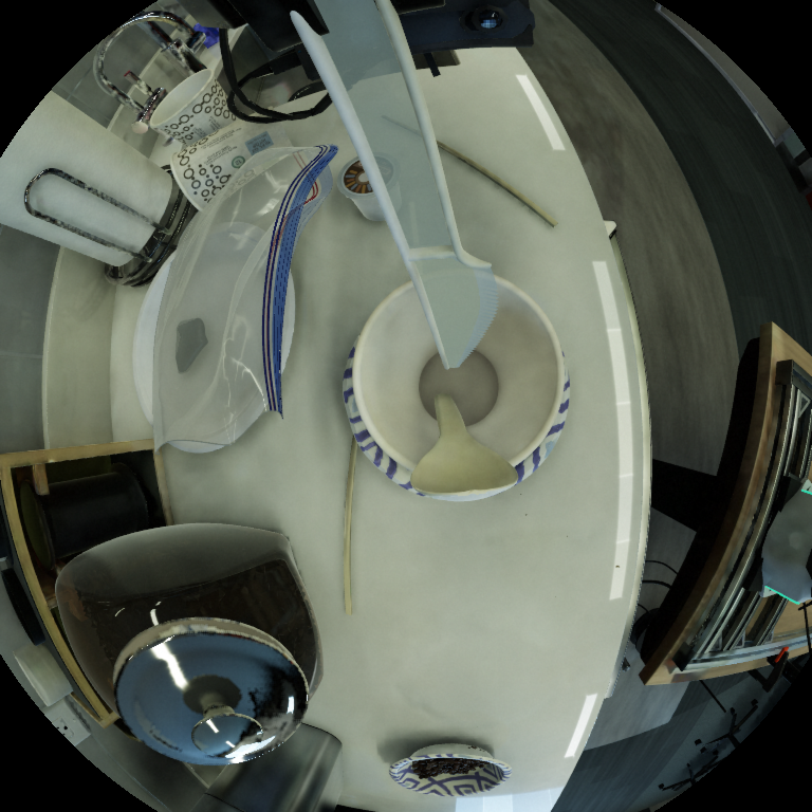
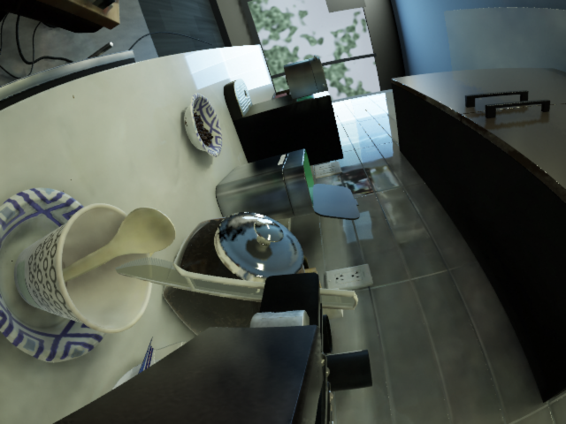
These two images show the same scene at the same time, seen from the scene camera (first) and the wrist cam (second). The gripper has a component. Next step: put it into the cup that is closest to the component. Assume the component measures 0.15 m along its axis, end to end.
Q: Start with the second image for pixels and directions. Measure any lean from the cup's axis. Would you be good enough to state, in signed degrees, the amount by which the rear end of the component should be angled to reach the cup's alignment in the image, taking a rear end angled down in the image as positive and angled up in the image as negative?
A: -12°
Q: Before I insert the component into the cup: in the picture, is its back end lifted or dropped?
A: Dropped
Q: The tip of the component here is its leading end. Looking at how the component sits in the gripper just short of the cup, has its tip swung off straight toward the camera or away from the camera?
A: Its tip has swung 8° away from the camera.
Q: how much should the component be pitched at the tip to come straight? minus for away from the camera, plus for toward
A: +8°
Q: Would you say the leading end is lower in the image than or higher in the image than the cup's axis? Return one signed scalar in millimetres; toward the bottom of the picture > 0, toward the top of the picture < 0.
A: 1.9
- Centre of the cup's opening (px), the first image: (458,370)
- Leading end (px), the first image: (453,367)
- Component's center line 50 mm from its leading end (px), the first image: (431,299)
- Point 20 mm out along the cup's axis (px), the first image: (458,364)
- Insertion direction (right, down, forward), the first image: [0.16, 0.00, 0.99]
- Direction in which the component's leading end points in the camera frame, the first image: [0.24, 0.23, 0.94]
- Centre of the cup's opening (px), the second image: (112,267)
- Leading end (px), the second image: (115,270)
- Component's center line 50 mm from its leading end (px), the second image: (166,281)
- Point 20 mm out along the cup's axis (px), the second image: (131,265)
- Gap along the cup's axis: 3.2 mm
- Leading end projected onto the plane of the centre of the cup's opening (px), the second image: (112,270)
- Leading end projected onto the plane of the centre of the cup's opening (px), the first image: (453,368)
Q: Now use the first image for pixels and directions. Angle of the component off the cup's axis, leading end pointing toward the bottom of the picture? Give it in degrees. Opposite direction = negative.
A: 13
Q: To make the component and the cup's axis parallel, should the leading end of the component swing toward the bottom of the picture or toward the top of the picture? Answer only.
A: Up
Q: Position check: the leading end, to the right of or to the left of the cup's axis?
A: Left
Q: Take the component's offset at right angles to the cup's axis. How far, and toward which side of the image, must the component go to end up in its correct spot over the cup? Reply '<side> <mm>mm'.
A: right 1.7mm
